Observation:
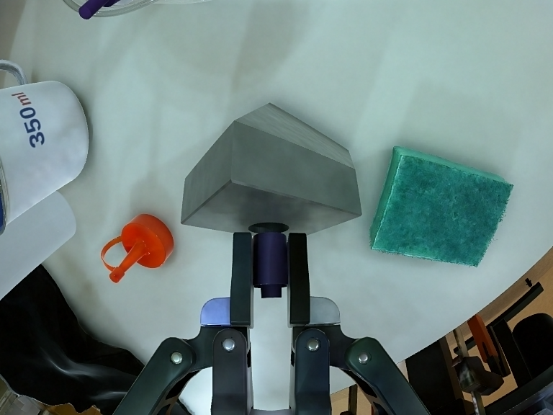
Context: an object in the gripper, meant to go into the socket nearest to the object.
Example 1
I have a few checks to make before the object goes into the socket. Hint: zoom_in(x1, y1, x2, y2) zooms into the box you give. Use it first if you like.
zoom_in(190, 190, 330, 330)
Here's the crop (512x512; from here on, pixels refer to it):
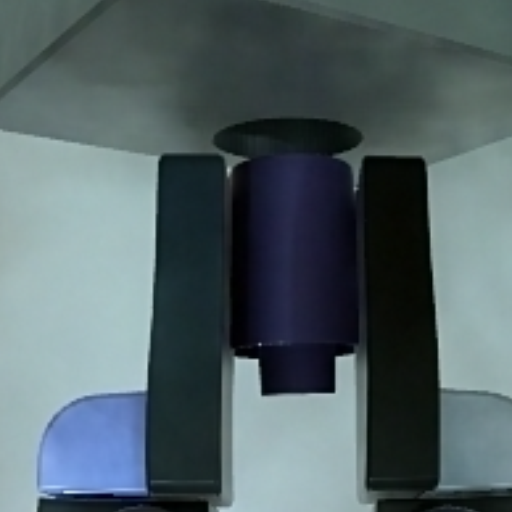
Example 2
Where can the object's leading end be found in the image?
(291, 169)
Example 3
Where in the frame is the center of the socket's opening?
(287, 140)
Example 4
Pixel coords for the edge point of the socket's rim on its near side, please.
(287, 117)
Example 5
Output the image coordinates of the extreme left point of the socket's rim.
(212, 142)
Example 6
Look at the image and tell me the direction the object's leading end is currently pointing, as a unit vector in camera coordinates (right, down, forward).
[-0.04, -0.93, 0.37]
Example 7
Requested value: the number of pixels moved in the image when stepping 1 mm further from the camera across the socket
2.3
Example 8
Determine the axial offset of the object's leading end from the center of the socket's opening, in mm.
3.2 mm
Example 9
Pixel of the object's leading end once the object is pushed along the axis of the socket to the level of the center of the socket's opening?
(290, 145)
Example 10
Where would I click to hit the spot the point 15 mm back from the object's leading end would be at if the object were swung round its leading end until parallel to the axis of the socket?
(293, 288)
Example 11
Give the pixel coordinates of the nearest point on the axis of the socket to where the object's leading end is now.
(288, 165)
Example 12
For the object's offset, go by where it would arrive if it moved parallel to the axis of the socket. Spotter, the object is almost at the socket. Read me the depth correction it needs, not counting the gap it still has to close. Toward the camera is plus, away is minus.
+2.3 mm
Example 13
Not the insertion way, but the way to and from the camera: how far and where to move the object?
2.3 mm closer to the camera
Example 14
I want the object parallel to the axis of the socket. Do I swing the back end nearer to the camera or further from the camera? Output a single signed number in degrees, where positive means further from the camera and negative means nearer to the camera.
1
